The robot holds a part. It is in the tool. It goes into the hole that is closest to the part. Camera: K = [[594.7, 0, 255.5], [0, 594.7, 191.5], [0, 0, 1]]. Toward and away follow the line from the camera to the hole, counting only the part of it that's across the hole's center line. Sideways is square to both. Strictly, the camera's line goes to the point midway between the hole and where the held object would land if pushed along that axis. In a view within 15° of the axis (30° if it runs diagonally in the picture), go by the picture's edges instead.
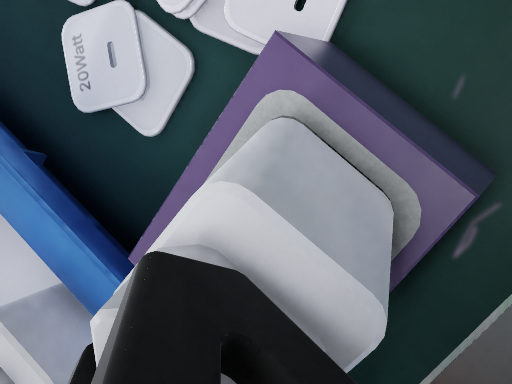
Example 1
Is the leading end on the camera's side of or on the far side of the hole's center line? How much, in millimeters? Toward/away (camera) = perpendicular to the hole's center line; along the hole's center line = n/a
Camera's side, 2.3 mm
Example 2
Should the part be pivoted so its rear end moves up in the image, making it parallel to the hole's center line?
Yes
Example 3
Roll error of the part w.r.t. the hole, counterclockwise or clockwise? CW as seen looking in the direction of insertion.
Clockwise
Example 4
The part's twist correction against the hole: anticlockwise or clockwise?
The twist correction is anticlockwise.
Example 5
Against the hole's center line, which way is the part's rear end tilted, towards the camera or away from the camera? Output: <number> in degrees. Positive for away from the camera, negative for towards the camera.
-7
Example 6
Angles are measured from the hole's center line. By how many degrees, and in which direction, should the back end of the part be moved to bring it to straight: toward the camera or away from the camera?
7°, away from the camera
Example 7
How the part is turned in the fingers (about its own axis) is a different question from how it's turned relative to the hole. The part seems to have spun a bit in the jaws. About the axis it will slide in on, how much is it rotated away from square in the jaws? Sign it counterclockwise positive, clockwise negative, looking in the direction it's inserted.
-6°
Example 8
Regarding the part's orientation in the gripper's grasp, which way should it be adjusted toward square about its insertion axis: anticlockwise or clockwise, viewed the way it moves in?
Anticlockwise
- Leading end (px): [292, 214]
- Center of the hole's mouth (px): [294, 216]
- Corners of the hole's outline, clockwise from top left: [280, 103], [406, 210], [306, 324], [199, 220]
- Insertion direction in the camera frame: [0.45, -0.15, 0.88]
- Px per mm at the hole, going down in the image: 4.6
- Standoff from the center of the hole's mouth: 5.1 mm
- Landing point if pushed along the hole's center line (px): [301, 209]
